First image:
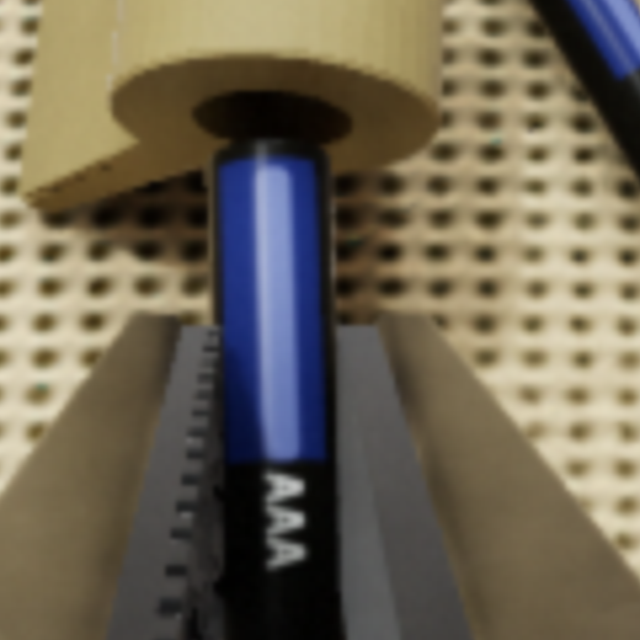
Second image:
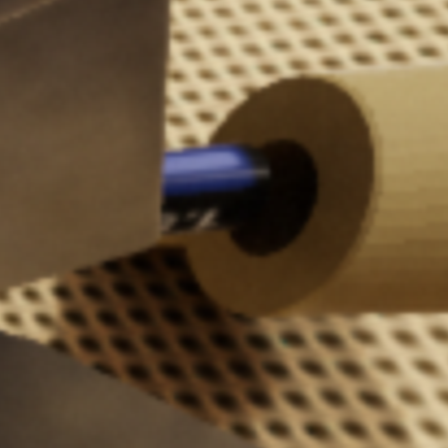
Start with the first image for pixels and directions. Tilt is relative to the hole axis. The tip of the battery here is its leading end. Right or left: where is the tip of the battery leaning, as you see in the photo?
left

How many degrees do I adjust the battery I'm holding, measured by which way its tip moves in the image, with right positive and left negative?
6°

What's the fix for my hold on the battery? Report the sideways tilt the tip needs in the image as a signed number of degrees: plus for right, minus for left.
6°

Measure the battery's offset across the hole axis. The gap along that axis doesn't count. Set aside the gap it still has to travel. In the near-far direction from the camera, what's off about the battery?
It's too near the camera.

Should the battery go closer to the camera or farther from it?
Farther

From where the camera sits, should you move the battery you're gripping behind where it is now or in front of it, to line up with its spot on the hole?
Behind
